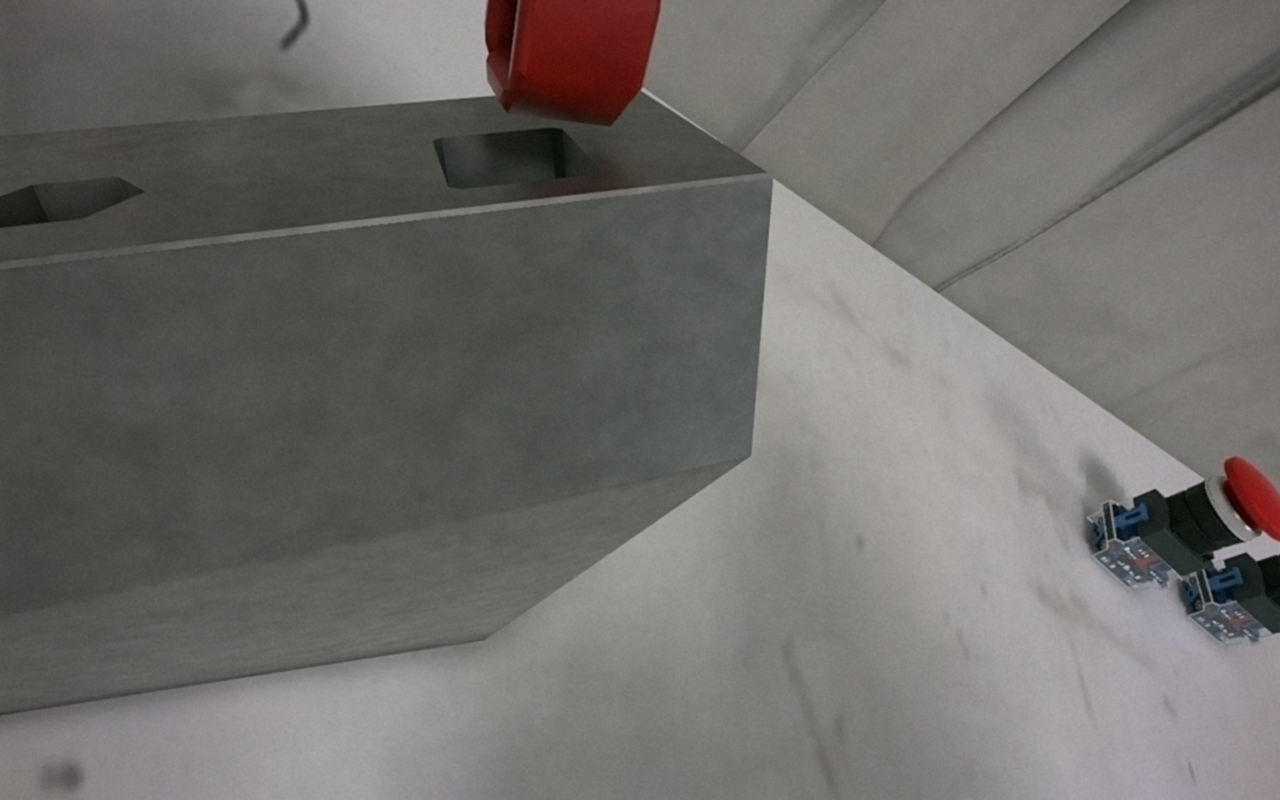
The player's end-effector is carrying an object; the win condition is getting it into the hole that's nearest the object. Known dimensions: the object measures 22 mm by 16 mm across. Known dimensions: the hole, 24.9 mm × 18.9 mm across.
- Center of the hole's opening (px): (511, 154)
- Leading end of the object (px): (551, 108)
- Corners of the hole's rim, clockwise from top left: (431, 138), (560, 126), (604, 173), (449, 190)
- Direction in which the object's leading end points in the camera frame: [-0.23, 0.79, 0.57]
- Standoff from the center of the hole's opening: 5 mm
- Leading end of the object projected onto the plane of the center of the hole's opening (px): (555, 150)
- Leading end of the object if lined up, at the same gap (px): (506, 112)
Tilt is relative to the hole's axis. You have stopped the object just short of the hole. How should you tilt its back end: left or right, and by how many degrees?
Left, 13.5°
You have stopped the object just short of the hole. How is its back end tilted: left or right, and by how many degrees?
Right, 13.5°
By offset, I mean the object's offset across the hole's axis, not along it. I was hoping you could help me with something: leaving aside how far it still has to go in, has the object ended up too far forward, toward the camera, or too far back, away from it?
back
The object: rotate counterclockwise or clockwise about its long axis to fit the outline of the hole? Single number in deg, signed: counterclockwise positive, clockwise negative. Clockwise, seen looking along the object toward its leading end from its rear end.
-1.8
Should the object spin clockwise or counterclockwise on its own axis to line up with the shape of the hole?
Clockwise
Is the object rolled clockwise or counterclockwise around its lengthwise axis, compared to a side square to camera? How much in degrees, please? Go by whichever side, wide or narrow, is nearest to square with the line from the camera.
Counterclockwise, 16.4 degrees
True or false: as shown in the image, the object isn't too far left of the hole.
True
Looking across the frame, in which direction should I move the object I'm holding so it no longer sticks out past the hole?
To the left.
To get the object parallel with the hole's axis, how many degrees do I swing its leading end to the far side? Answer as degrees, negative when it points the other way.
-4.7
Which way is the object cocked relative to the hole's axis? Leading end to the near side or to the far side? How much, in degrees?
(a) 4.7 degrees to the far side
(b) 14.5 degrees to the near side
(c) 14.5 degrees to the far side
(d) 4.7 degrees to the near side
a
